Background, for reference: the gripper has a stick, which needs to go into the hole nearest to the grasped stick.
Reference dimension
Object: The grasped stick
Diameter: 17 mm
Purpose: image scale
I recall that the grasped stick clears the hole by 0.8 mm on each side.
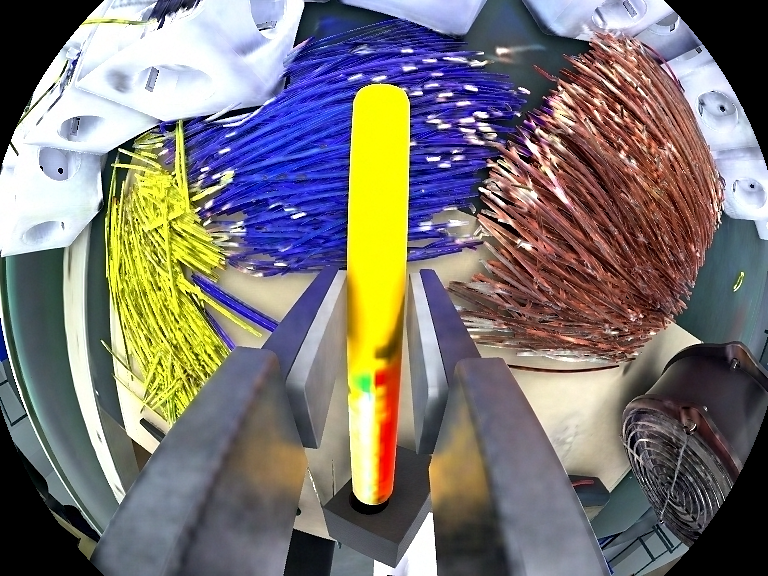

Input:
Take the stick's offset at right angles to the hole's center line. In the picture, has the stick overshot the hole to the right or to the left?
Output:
It has overshot to the right.
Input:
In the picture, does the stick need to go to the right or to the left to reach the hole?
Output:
It needs to go to the left.
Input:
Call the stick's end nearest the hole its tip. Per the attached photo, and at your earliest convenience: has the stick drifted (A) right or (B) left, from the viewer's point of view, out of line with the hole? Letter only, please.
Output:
A
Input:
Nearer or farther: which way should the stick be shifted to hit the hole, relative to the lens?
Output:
Farther
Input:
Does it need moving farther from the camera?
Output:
Yes.
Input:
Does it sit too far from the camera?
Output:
No.
